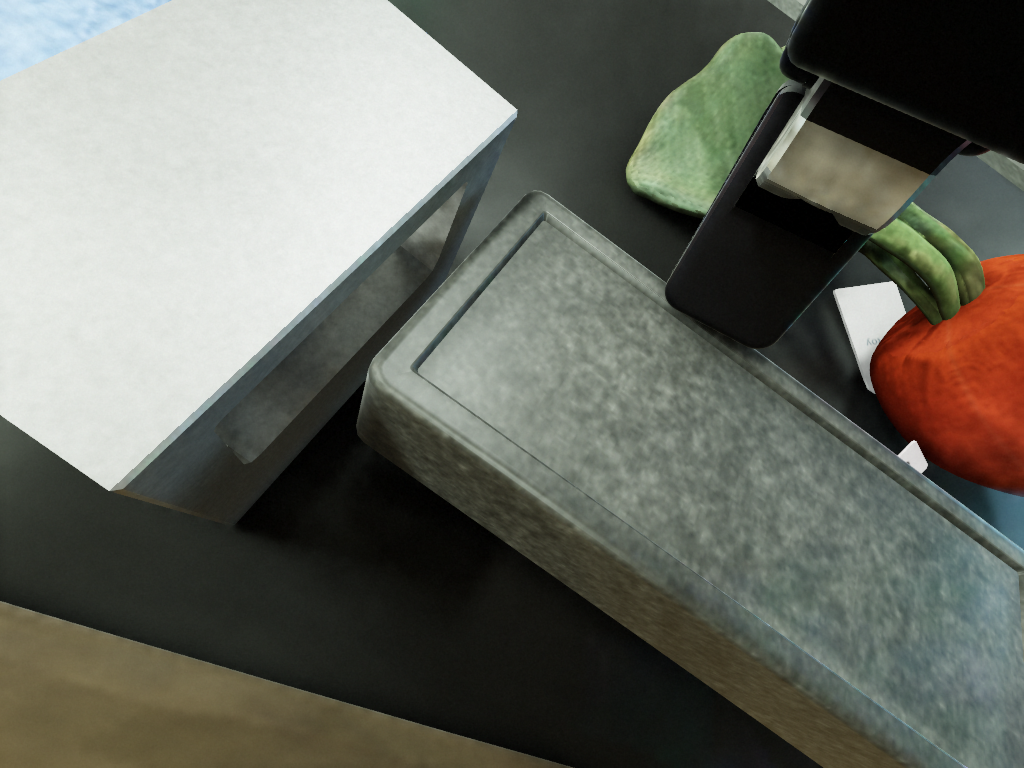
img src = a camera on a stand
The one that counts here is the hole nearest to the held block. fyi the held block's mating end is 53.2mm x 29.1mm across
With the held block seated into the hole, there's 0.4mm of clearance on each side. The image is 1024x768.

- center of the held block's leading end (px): [442, 306]
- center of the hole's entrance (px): [356, 325]
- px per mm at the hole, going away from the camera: 1.4
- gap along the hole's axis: 8 mm
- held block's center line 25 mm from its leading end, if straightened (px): [545, 387]
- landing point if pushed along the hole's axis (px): [408, 278]
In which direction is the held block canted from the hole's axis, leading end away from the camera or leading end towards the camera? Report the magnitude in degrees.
2° away
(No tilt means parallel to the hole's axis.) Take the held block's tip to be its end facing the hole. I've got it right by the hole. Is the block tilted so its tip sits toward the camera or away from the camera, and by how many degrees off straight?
Tip away from the camera, 2°
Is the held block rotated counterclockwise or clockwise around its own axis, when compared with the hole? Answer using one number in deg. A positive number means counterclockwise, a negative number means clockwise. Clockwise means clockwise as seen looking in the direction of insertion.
-5
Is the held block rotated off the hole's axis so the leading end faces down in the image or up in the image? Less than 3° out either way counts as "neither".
neither
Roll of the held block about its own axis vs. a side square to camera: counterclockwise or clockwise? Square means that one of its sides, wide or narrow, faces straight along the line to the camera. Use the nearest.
clockwise
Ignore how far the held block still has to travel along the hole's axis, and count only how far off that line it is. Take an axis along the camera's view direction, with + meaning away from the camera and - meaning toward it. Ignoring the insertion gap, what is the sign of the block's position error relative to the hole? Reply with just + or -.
+
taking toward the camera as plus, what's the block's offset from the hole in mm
-9 mm
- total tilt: 3°
